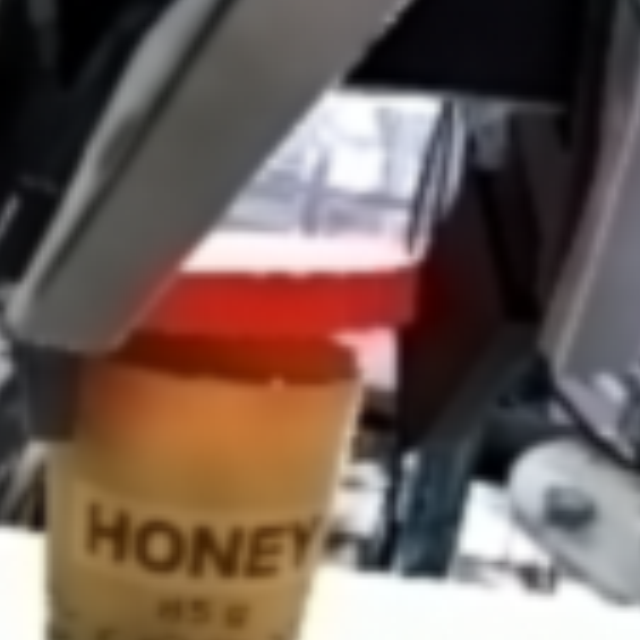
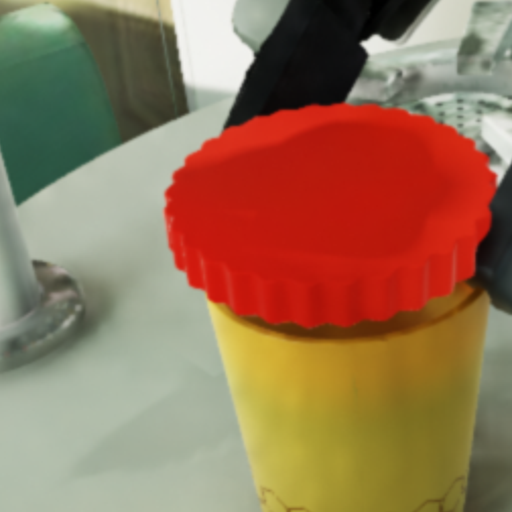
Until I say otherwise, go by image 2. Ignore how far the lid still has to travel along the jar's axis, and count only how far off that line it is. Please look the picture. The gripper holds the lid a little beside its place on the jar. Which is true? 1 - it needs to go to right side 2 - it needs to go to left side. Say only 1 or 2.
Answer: 1
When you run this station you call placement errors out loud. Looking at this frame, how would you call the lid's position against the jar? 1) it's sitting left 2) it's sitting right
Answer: 1
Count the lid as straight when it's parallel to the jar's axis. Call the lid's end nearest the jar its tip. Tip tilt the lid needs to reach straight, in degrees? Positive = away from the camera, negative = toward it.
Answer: -6.4°
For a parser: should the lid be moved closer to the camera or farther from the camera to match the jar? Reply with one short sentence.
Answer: It should be moved closer to the camera.
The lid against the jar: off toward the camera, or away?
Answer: away
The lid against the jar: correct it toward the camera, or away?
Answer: toward the camera
